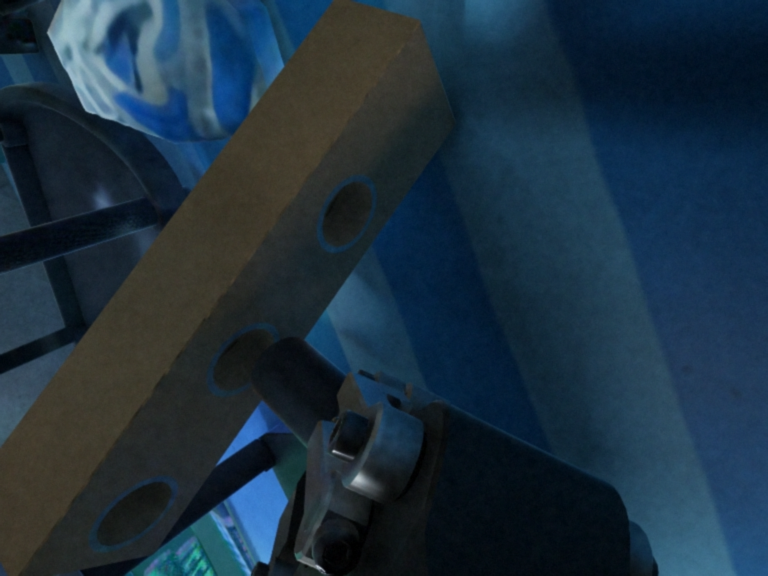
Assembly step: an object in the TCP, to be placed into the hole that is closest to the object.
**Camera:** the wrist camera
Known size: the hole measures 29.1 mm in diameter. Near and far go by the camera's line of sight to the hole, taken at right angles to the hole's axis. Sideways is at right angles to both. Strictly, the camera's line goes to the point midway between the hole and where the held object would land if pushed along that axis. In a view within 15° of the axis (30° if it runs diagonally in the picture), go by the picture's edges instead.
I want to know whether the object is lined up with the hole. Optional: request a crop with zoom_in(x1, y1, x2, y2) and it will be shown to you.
zoom_in(160, 240, 370, 450)
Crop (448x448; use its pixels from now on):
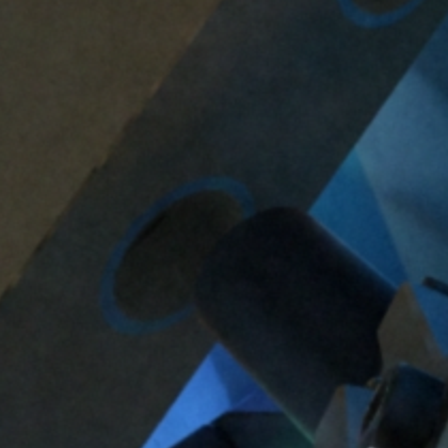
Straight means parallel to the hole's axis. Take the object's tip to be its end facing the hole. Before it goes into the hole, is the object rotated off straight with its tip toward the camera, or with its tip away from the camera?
It's rotated with its tip away from the camera.
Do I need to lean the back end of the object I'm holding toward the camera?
No.
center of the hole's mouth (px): [181, 256]
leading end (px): [261, 273]
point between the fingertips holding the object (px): [401, 370]
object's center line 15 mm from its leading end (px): [309, 317]
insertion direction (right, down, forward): [-0.75, -0.48, 0.47]
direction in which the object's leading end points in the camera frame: [-0.67, -0.41, 0.62]
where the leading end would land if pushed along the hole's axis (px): [197, 218]
